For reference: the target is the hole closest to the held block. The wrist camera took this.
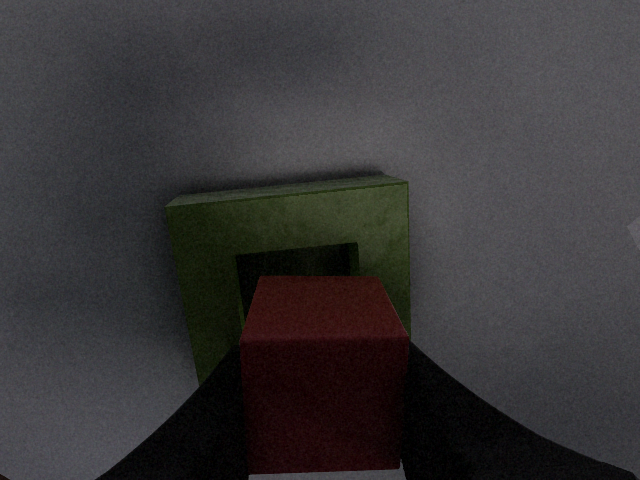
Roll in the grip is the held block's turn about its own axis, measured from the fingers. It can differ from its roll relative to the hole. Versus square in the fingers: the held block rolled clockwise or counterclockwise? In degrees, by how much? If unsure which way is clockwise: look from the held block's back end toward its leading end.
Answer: Clockwise, 2.5°
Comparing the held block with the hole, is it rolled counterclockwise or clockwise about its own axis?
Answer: Clockwise
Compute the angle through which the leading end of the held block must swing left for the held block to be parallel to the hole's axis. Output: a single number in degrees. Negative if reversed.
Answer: 6.9
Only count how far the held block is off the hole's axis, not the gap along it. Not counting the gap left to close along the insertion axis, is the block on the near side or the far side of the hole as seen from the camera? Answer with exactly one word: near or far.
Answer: far
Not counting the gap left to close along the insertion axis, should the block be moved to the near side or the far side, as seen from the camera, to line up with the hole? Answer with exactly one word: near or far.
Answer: near
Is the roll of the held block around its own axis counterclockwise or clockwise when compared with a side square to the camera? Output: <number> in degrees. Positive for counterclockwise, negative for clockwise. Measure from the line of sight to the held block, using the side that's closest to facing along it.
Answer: -3.9
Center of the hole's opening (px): (301, 306)
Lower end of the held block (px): (319, 328)
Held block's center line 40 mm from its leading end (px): (325, 408)
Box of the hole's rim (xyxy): [230, 240, 363, 369]
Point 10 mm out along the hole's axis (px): (304, 318)
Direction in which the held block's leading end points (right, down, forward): [-0.04, -0.27, 0.96]
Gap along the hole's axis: 1.0 cm
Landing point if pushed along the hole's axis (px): (315, 316)
